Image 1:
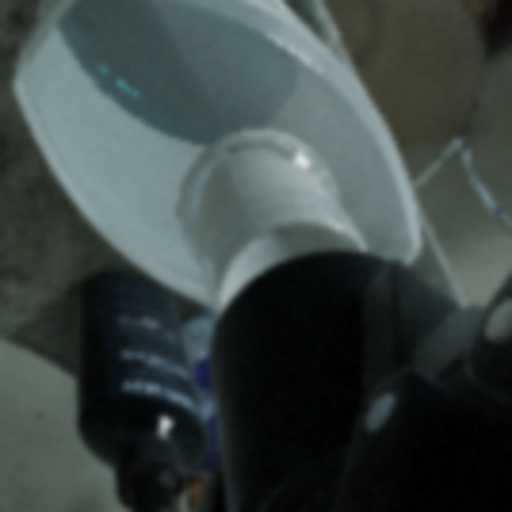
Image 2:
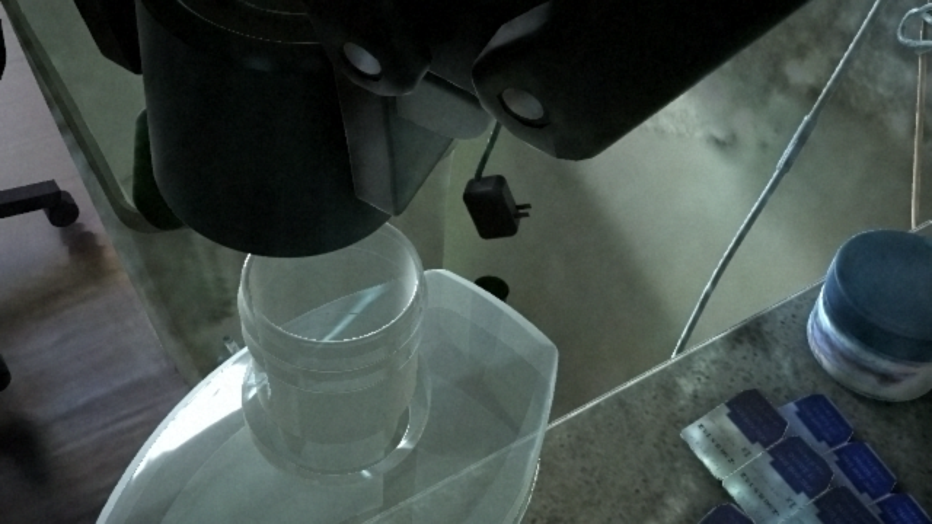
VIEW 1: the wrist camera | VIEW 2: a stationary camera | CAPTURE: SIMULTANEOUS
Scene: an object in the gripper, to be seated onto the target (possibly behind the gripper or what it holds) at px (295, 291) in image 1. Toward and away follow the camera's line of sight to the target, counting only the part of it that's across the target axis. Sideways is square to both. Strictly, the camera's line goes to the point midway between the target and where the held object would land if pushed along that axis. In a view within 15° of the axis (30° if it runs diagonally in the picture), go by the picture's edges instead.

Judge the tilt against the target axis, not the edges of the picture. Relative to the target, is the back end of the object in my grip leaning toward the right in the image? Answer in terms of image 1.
No
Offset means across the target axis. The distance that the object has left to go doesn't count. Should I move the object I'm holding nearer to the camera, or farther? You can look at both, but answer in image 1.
I should move it farther.
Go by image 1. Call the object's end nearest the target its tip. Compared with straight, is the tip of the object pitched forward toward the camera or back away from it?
The tip is pitched forward toward the camera.
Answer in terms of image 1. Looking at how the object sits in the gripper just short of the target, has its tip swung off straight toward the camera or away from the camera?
Its tip has swung 3° toward the camera.
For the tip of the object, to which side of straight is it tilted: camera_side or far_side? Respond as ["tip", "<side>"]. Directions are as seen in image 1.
["tip", "camera_side"]
